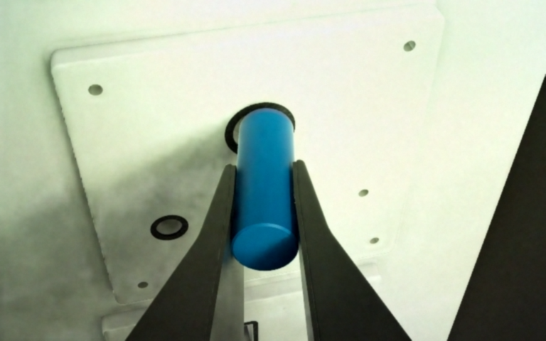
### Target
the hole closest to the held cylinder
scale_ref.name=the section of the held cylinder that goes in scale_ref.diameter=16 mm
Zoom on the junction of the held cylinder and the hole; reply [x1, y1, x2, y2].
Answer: [130, 30, 420, 320]
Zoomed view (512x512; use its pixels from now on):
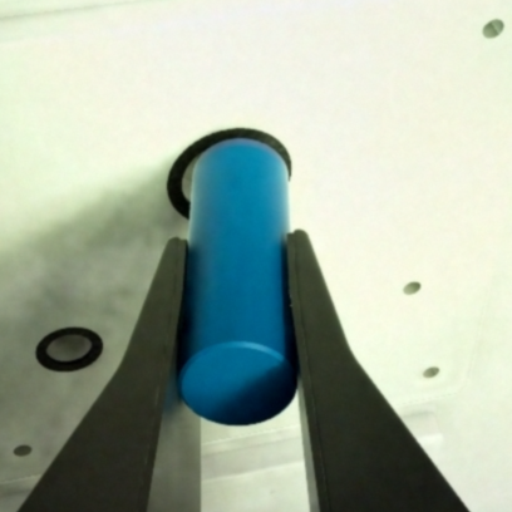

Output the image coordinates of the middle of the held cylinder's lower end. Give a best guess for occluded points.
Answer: [240, 176]

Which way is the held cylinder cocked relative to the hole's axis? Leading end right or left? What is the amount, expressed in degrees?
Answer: 11 degrees right

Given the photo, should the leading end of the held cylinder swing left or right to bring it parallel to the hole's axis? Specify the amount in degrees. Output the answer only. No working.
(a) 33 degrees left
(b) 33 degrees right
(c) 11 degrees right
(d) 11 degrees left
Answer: d

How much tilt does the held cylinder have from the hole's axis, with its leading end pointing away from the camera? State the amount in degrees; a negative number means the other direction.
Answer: 9

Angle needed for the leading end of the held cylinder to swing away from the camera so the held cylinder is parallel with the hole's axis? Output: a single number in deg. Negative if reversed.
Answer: -9

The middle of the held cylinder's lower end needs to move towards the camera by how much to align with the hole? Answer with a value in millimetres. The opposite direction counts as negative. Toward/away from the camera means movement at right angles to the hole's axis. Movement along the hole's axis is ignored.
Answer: -6

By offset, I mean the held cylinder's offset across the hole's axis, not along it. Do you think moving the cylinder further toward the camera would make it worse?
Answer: Yes

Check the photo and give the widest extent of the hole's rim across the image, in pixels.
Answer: 98

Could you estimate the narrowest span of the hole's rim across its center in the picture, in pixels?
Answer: 72

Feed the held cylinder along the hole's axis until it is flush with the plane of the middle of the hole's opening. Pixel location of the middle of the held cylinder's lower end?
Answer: [231, 151]

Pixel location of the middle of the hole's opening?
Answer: [229, 179]

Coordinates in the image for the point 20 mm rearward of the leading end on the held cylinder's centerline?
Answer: [240, 251]

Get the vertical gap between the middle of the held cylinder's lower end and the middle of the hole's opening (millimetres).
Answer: 7

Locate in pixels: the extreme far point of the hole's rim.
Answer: [241, 212]

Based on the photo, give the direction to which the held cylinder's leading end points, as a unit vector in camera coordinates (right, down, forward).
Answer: [0.00, -0.63, 0.78]

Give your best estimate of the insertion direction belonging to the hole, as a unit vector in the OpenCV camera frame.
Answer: [-0.24, -0.69, 0.69]

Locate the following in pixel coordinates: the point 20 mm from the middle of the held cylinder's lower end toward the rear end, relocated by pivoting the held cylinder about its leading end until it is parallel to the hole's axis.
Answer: [270, 259]
